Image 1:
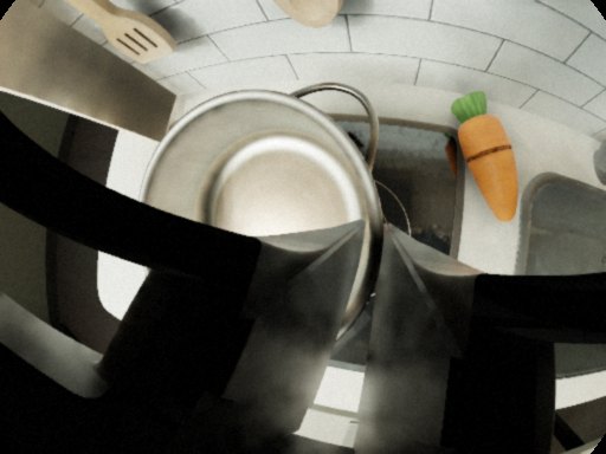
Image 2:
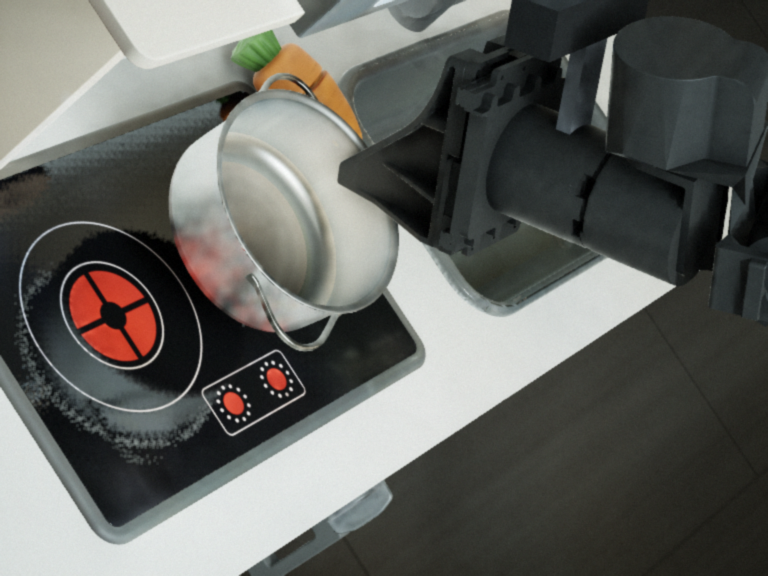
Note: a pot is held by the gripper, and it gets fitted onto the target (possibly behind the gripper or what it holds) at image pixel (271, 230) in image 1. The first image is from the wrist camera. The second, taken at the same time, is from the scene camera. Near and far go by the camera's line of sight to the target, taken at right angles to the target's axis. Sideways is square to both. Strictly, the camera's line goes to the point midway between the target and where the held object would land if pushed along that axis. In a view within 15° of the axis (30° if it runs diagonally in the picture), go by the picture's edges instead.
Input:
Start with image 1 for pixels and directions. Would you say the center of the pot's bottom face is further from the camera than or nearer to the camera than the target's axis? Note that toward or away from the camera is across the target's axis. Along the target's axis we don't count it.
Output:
Nearer
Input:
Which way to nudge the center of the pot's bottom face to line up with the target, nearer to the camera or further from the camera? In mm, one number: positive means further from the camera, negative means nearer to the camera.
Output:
+17.8
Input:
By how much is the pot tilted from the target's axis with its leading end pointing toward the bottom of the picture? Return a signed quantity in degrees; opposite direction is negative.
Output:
-8
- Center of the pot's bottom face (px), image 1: (275, 225)
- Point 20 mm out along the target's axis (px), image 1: (260, 229)
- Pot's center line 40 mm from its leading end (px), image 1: (240, 232)
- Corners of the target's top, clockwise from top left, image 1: (172, 126), (457, 134), (420, 373), (147, 297)
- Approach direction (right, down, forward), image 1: [0.26, 0.05, 0.96]
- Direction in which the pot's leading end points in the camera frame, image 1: [0.29, -0.09, 0.95]
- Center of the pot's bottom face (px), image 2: (245, 236)
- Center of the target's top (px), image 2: (186, 287)
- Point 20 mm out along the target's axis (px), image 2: (208, 269)
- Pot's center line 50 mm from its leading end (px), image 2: (308, 201)
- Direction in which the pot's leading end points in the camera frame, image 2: [-0.68, 0.34, 0.65]
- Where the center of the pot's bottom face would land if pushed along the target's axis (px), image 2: (204, 271)
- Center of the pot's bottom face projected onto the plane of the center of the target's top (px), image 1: (294, 228)
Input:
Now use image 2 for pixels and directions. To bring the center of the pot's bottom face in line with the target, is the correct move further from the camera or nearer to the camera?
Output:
Nearer
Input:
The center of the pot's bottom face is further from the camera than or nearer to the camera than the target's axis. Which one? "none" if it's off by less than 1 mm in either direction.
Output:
Further
